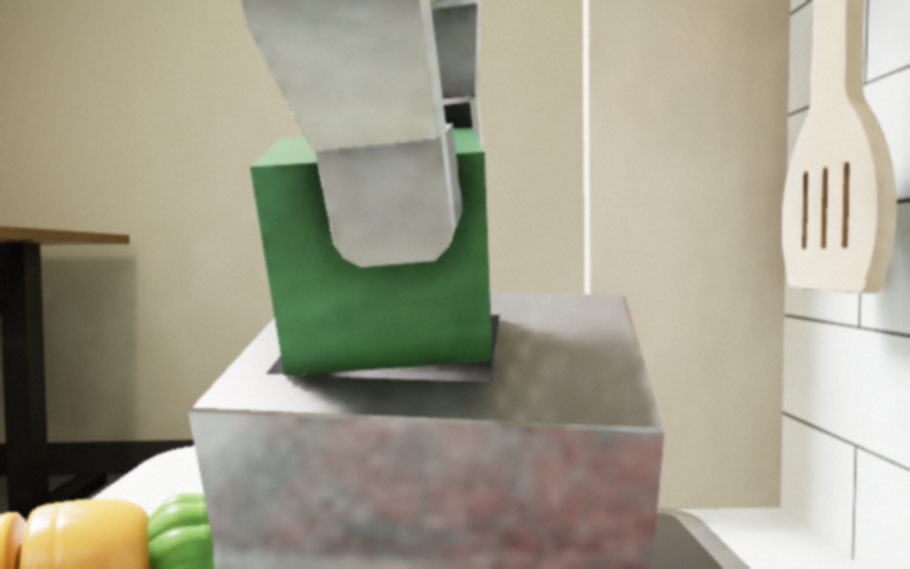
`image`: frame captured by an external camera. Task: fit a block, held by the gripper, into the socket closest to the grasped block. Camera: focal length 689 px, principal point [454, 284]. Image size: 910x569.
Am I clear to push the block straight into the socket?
Not yet. Twist the block 10° clockwise, as seen from its tail end. Then push it straight in.
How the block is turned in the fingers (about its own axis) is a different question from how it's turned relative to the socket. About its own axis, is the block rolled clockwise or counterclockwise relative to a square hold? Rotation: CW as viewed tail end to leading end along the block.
counterclockwise
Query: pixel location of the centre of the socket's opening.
[392, 342]
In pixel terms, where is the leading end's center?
[391, 336]
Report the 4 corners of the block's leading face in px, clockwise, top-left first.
[305, 316], [479, 304], [492, 361], [284, 376]
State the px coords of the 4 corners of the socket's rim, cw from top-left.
[316, 310], [500, 314], [489, 382], [265, 374]
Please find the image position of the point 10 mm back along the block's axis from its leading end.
[386, 289]
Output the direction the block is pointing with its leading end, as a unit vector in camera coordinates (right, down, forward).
[0.05, 0.93, 0.37]
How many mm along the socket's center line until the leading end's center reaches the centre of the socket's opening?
1.1 mm
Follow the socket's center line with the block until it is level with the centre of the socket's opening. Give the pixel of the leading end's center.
[391, 341]
